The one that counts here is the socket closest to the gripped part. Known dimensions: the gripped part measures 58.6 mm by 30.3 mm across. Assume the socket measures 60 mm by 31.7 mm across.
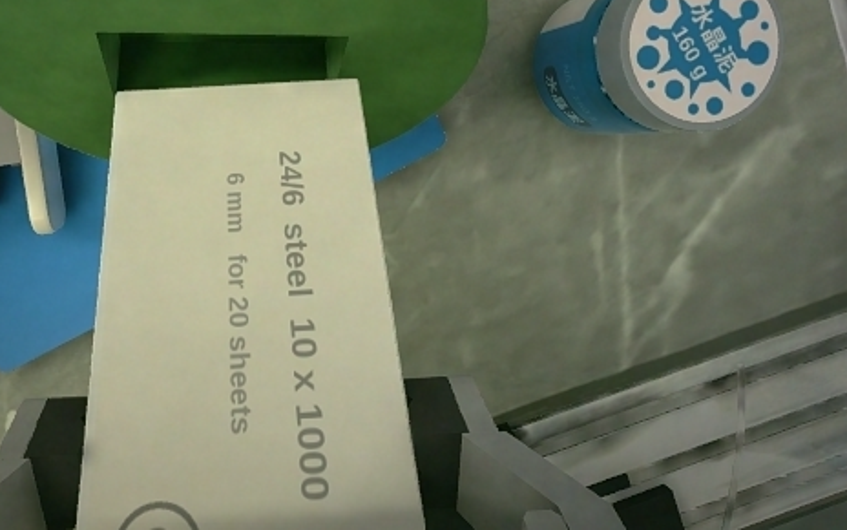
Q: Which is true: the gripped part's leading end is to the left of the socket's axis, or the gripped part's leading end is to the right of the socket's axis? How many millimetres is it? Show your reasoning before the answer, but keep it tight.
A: Leading end at (241, 120), socket at (223, 71)
Gap along the axis ≈ 10.6 mm
Pushed straight in, it lands at (240, 85)
Its miss has a component of 16.8 px right
Scale that way ≈ 3.81 px/mm
Offset = 16.8 / 3.81 = 4.4 mm
So: Right, 4.4 mm
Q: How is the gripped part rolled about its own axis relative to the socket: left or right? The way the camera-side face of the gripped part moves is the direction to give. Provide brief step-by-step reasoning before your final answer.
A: Across its leading end, its midline runs from (128, 126) to (353, 113)
Matched to the socket, that would run from (127, 120) to (352, 119)
So it's rolled about 5° left
So: Left
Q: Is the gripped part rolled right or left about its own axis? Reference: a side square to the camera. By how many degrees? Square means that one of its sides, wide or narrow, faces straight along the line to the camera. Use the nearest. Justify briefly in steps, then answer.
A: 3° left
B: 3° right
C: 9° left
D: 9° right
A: Across its leading end, its midline runs from (128, 126) to (353, 113)
Square to the camera, that would run from (127, 123) to (352, 117)
So it's rolled about 3° left
So: A
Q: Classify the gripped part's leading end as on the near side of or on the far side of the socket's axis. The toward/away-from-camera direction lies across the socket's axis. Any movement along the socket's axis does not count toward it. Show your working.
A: Leading end at (241, 120), socket at (223, 71)
Gap along the axis ≈ 10.6 mm
Pushed straight in, it lands at (240, 85)
Its miss has a component of 14.0 px to the far side
Scale that way ≈ 2.09 px/mm
Offset = 14.0 / 2.09 = 6.7 mm
So: Far side
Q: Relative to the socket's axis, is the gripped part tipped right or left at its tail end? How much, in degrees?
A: Right, 1°
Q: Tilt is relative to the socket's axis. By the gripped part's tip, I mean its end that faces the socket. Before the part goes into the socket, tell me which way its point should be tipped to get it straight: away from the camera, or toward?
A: Toward
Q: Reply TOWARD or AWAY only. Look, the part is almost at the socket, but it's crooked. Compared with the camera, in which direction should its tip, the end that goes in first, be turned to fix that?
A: TOWARD
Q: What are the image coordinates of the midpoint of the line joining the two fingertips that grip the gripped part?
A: (250, 407)
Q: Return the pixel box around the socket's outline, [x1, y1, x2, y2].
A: [95, 32, 349, 104]
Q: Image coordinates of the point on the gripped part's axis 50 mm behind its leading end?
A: (246, 305)
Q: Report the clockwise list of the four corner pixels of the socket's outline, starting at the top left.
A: (95, 32), (349, 36), (329, 104), (115, 102)
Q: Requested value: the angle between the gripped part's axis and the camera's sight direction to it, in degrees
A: 55°
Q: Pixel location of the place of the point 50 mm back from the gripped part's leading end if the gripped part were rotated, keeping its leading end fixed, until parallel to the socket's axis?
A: (243, 311)
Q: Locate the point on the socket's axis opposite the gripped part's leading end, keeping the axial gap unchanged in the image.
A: (223, 107)
